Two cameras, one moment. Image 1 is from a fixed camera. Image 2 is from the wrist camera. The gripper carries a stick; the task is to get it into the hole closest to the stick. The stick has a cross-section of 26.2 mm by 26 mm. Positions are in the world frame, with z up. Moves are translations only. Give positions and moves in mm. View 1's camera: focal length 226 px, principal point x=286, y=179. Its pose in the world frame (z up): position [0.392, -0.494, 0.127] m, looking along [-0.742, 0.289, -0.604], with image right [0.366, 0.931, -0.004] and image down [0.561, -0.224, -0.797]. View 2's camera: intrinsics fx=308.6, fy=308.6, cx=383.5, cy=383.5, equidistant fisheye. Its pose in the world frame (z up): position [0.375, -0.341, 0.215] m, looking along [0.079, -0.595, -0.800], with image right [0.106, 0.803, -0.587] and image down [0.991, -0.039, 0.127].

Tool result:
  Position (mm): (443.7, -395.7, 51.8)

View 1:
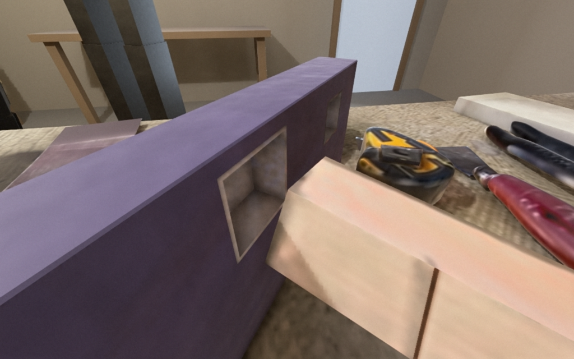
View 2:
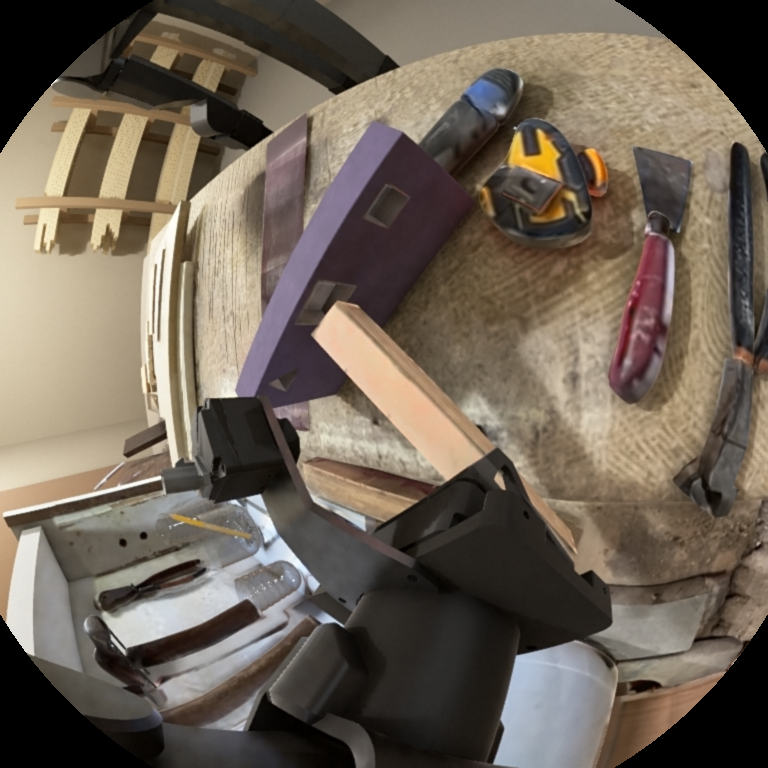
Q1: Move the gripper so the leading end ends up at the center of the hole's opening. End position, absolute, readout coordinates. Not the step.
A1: (432.7, -403.2, 50.9)
